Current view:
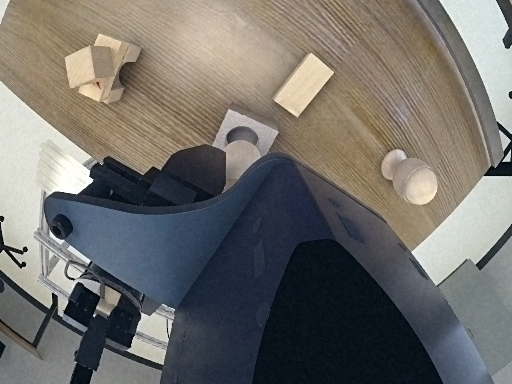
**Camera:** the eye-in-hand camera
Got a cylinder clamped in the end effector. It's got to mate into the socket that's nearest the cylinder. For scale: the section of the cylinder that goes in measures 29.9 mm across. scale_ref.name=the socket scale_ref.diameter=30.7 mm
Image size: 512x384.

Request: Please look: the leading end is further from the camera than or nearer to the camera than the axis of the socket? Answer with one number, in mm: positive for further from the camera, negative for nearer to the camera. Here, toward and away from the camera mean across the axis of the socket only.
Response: 2.7
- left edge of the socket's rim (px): x=224, y=142
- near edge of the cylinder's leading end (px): x=241, y=140
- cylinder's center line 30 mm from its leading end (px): x=241, y=170
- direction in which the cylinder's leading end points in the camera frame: [-0.07, -0.36, 0.93]
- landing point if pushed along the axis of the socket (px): x=241, y=145
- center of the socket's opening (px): x=241, y=143
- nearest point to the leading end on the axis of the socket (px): x=240, y=156
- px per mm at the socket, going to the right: 1.1
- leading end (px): x=240, y=159
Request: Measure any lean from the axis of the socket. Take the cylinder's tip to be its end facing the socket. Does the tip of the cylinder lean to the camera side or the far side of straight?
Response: It leans to the far side, by 9°.
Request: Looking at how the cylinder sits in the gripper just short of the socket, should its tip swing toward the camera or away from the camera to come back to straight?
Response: Its tip should swing 9° toward the camera.
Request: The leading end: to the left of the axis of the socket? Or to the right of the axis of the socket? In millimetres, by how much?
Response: 0.0 mm
